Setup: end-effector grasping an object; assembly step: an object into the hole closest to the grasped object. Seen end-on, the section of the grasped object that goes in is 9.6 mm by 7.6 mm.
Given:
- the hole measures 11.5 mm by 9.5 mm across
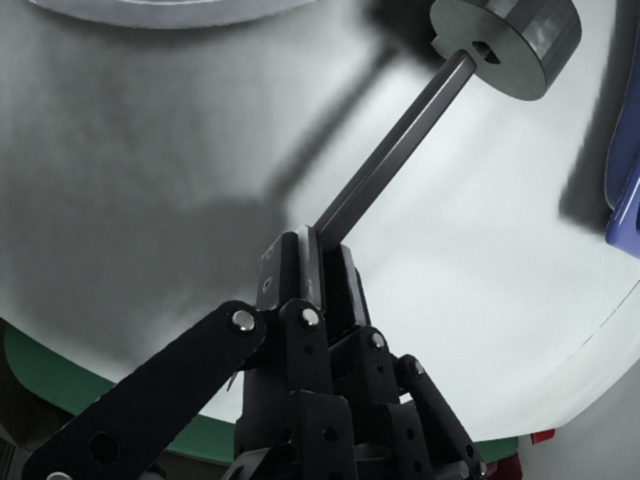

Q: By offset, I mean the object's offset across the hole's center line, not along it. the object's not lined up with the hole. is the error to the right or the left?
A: to the left
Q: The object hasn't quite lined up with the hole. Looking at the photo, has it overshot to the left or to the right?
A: It has overshot to the left.
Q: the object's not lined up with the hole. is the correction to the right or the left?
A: to the right
